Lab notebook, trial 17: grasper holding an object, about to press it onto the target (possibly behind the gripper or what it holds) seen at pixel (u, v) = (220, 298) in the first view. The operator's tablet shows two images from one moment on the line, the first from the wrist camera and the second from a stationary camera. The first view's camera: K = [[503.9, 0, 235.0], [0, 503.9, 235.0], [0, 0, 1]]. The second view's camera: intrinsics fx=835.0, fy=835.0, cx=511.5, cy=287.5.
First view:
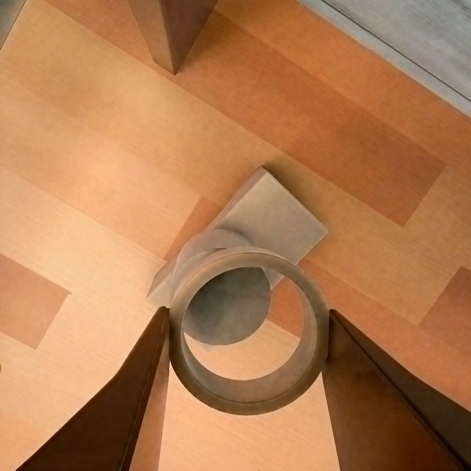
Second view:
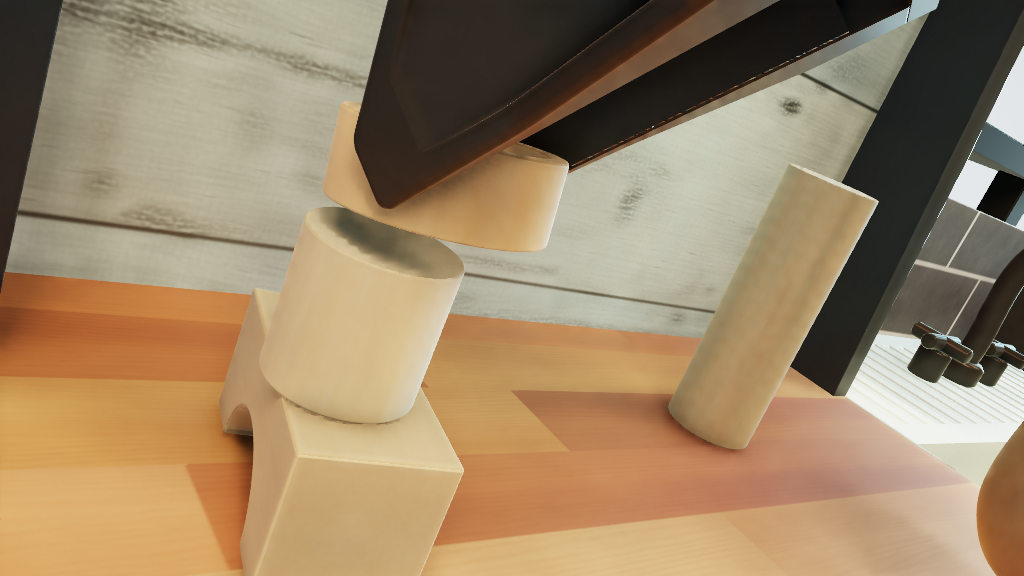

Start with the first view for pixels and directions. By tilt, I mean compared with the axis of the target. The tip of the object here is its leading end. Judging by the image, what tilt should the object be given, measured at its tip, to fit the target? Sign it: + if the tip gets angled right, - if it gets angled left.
3°
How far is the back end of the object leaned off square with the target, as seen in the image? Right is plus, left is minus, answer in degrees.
3°
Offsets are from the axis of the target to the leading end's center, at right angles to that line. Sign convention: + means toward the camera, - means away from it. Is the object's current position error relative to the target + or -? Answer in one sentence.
The error is -.
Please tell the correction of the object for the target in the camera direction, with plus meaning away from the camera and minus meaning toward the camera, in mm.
-4.9 mm
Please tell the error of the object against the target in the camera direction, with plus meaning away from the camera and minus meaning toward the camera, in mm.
+4.9 mm
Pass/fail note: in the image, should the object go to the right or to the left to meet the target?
To the left
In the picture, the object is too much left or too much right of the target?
Too much right
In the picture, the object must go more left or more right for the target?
More left
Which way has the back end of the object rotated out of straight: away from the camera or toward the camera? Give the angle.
Toward the camera, 7°
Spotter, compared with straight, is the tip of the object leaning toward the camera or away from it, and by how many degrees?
Away from the camera, 7°
